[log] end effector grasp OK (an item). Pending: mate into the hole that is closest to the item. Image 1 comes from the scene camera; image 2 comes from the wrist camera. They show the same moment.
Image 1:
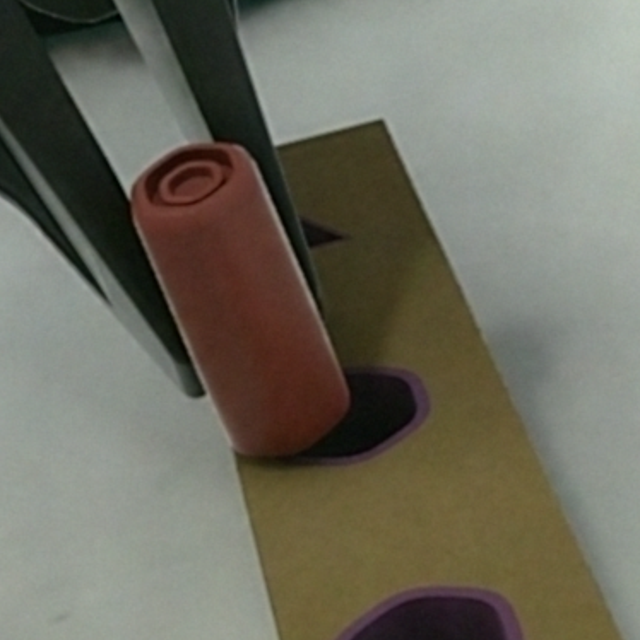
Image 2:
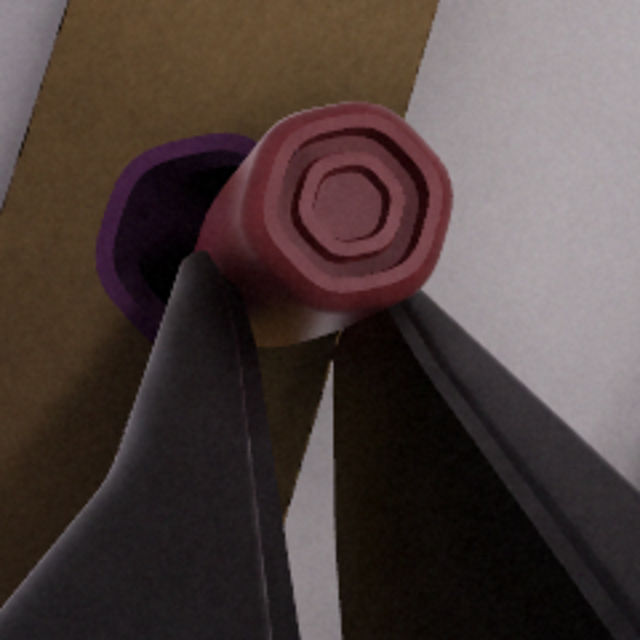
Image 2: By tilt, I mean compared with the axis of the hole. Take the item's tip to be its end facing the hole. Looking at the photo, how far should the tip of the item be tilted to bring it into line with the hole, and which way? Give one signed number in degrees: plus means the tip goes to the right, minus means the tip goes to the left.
8°
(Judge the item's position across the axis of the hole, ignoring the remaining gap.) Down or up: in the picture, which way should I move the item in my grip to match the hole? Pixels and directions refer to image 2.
up
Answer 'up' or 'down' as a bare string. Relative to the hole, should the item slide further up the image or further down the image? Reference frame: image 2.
up
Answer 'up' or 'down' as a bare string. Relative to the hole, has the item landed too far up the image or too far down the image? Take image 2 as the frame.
down
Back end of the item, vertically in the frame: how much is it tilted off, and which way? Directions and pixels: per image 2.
6°, up
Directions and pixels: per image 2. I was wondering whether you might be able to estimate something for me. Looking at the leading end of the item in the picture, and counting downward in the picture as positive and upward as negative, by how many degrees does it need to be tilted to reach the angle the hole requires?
-6°
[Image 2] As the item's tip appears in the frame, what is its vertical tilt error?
Tip tilted down
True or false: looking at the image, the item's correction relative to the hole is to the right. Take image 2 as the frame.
False
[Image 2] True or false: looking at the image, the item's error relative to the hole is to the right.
True
